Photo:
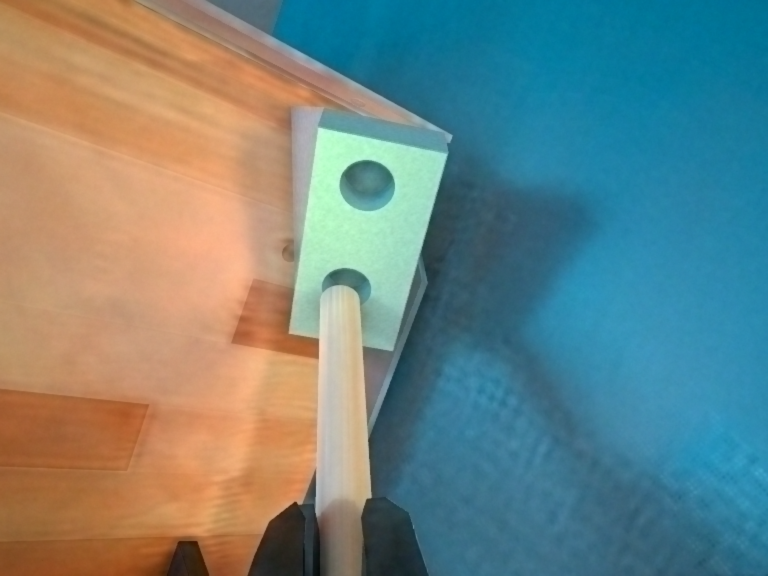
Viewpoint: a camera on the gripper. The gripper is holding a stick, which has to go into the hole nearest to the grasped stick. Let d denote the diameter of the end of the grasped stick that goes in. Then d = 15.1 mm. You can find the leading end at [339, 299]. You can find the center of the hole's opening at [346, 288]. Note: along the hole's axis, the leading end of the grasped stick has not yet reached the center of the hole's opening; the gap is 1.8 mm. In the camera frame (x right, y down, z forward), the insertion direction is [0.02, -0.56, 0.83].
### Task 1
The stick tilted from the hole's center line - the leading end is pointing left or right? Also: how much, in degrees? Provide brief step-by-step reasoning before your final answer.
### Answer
Leading end at [339, 299]
50 mm back along its center line: [340, 400]
If it were straight, that would be at [326, 392]
The difference has a component of 14.6 px right
At about 3.19 px/mm, that's 14.6 / 3.19 = 4.6 mm
Its tail end leans asin(4.6 / 50) = 5° that way, so its leading end points left
Answer: Left, 5°
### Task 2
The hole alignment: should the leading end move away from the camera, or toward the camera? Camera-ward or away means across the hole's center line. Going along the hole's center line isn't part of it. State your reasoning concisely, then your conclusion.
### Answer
Leading end at [339, 299], hole at [346, 288]
Gap along the axis ≈ 1.8 mm
Pushed straight in, it lands at [340, 297]
Its miss has a component of 9.1 px away from the camera
Scale that way ≈ 2.13 px/mm
Offset = 9.1 / 2.13 = 4.3 mm
Answer: Toward
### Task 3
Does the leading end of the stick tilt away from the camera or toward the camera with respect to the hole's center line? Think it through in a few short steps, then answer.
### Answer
Leading end at [339, 299]
50 mm back along its center line: [340, 400]
If it were straight, that would be at [326, 392]
The difference has a component of 7.0 px away from the camera
At about 2.28 px/mm, that's 7.0 / 2.28 = 3.1 mm
Its tail end leans asin(3.1 / 50) = 4° that way, so its leading end points toward the camera
Answer: Toward
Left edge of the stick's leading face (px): [320, 298]
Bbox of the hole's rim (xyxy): [321, 268, 371, 308]
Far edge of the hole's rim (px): [343, 308]
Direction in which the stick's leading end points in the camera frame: [-0.06, -0.62, 0.78]
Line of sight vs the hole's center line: 35°
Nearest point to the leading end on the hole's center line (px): [346, 291]
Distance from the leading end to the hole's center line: 4.7 mm
